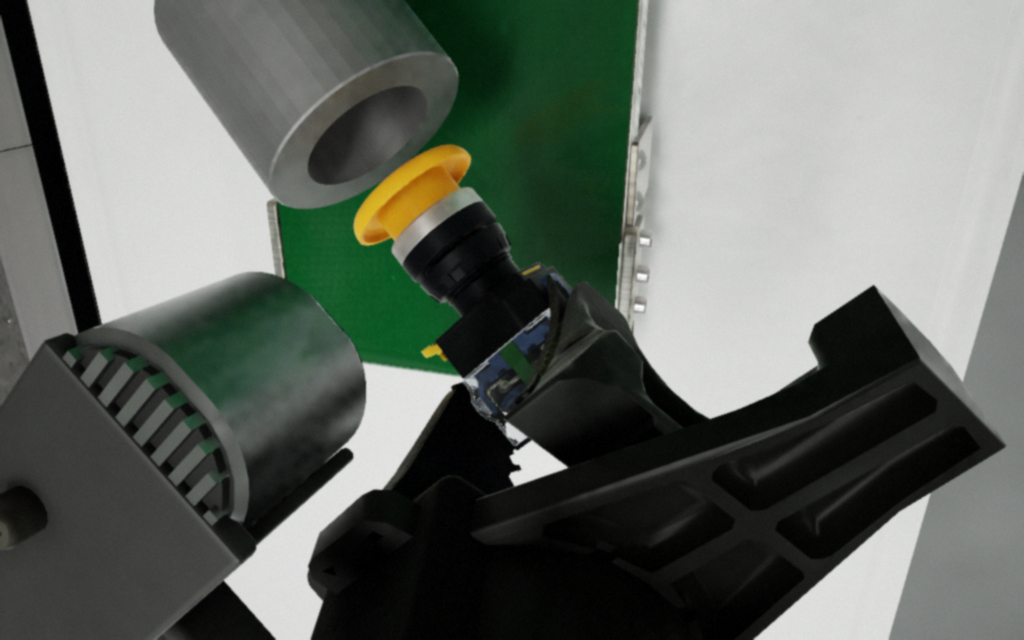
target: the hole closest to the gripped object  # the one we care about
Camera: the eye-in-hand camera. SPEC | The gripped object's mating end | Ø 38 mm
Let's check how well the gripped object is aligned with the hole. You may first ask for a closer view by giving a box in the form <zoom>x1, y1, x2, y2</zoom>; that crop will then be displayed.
<zoom>130, 0, 610, 480</zoom>
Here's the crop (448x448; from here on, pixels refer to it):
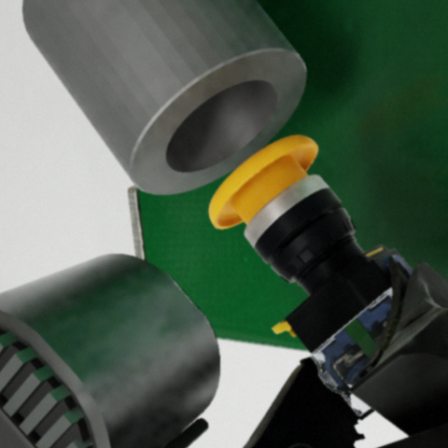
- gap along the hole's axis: 16.7 mm
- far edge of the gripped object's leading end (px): (265, 185)
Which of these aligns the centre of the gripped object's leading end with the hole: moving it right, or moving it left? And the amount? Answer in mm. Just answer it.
right, 0.2 mm
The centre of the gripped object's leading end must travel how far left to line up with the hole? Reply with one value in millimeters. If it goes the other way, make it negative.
-0.2
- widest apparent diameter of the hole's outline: 132 px
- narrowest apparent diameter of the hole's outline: 59 px
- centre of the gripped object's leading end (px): (255, 172)
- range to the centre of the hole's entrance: 21.4 cm
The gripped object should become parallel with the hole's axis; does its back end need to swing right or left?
left
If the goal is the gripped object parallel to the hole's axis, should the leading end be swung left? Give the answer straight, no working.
no
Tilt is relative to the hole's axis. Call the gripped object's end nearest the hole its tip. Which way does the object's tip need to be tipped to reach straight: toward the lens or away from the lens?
Away from the lens, by 4°.
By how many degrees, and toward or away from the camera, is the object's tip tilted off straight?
4 degrees, toward the camera.
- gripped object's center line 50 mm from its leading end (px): (362, 306)
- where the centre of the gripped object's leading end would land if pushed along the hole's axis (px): (223, 129)
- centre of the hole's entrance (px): (223, 128)
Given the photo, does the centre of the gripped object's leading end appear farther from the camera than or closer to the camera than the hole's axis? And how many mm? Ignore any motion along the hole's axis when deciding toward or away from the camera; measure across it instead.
farther, 0.1 mm
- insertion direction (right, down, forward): [-0.59, -0.79, 0.14]
